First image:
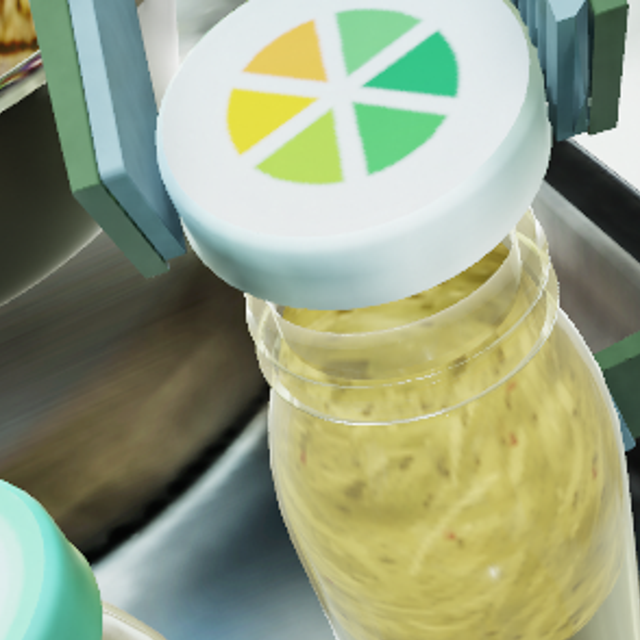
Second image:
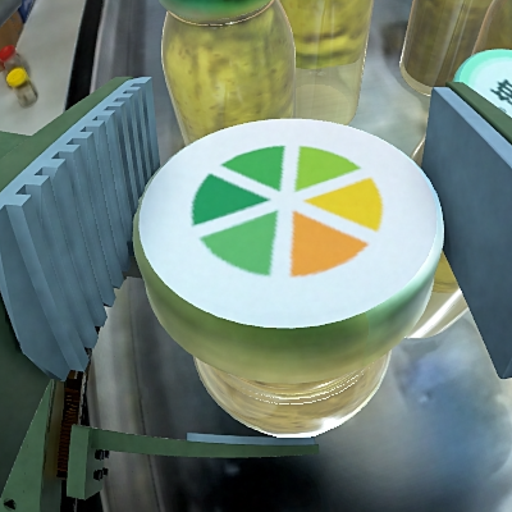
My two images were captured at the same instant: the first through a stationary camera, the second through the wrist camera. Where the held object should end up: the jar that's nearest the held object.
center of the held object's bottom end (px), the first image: (357, 157)
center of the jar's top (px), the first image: (382, 244)
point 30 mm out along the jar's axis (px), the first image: (329, 61)
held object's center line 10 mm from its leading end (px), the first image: (342, 105)
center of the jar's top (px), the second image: (289, 285)
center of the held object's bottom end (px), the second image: (288, 251)
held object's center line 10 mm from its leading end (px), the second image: (287, 211)
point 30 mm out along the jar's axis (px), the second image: (287, 217)
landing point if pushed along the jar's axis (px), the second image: (289, 281)
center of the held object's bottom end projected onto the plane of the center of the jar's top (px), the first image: (383, 247)
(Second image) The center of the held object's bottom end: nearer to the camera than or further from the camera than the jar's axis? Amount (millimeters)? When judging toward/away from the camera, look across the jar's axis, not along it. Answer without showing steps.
0.9 mm further
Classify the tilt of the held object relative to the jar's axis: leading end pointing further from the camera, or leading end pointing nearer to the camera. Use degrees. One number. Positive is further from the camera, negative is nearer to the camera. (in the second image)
-16
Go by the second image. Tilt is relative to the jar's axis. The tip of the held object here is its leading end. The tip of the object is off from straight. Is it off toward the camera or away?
toward
